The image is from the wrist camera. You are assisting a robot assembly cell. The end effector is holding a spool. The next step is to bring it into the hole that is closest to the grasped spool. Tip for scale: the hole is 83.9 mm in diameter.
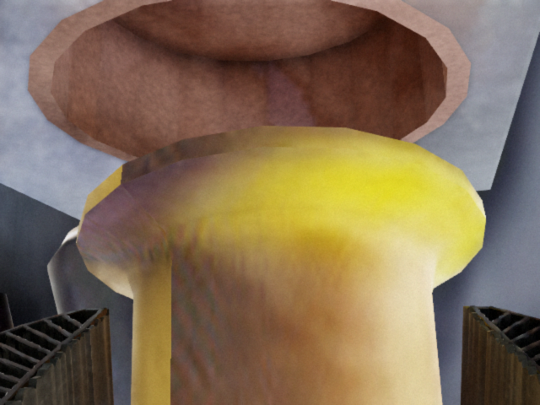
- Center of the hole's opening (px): (251,108)
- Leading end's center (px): (280,242)
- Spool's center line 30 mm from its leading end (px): (286,383)
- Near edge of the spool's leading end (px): (283,124)
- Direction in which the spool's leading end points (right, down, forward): [-0.03, -0.87, 0.49]
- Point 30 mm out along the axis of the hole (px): (253,239)
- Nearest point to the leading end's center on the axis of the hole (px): (253,237)
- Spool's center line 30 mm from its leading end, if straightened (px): (284,387)
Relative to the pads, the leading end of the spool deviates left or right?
Left
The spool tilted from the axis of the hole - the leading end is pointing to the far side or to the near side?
Far side
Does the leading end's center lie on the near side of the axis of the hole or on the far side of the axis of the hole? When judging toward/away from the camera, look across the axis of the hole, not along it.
Far side
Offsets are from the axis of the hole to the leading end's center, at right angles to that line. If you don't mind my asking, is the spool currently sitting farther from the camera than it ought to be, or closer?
farther
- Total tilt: 13°
